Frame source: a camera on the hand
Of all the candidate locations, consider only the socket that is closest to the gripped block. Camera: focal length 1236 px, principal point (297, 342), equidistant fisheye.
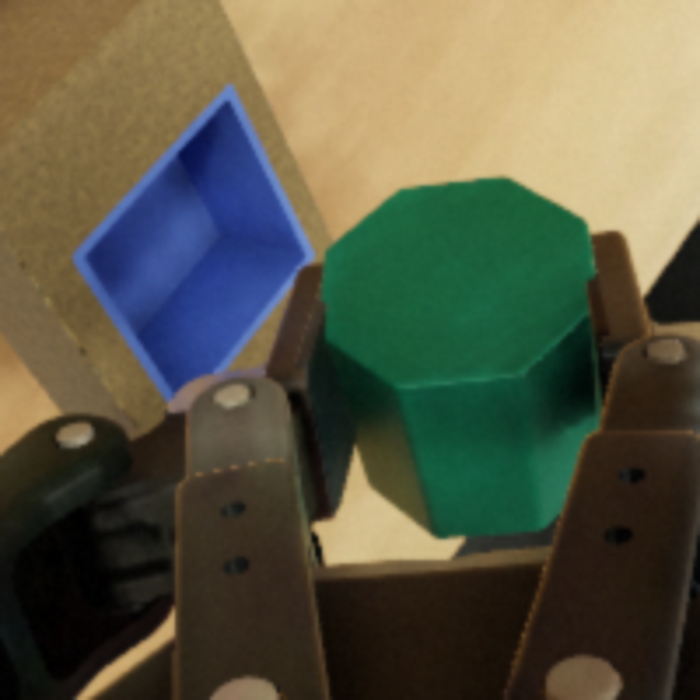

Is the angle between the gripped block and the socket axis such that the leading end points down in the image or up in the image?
up

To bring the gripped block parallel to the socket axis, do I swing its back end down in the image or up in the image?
up

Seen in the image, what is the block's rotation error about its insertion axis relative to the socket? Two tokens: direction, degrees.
clockwise 3

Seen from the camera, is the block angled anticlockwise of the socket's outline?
No

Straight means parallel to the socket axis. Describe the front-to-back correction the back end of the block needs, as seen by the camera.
Leaning away from the camera

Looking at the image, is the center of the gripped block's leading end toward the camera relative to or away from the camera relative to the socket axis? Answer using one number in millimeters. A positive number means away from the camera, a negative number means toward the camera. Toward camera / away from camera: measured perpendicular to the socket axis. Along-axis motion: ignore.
1.2
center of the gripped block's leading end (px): (384, 302)
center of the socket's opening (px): (205, 256)
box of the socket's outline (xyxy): [83, 97, 306, 409]
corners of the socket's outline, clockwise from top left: (228, 97), (306, 256), (184, 409), (83, 257)
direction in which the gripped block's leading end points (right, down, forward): [-0.64, -0.47, 0.61]
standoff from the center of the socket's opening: 37.8 mm
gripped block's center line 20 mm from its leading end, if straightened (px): (494, 331)
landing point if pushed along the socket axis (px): (210, 256)
